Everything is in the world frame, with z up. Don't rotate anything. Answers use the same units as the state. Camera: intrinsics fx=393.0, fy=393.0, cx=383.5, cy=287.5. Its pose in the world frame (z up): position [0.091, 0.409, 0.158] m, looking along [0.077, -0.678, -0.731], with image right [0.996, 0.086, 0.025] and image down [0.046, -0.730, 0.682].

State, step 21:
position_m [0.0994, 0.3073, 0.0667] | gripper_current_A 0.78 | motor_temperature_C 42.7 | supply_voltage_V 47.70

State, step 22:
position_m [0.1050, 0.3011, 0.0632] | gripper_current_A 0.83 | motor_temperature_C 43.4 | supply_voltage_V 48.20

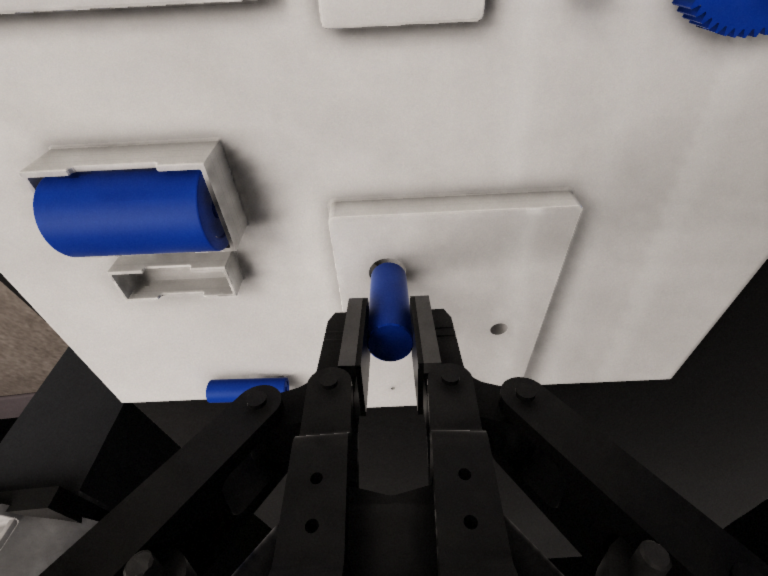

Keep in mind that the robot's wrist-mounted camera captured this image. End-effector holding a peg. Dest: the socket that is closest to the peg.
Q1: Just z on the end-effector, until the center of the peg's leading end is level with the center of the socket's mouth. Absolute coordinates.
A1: [0.1050, 0.3011, 0.0579]
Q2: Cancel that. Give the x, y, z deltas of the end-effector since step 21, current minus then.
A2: [0.0056, -0.0062, -0.0035]
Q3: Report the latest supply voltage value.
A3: 48.20 V
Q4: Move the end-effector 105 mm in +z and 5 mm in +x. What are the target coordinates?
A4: [0.1100, 0.3011, 0.1682]
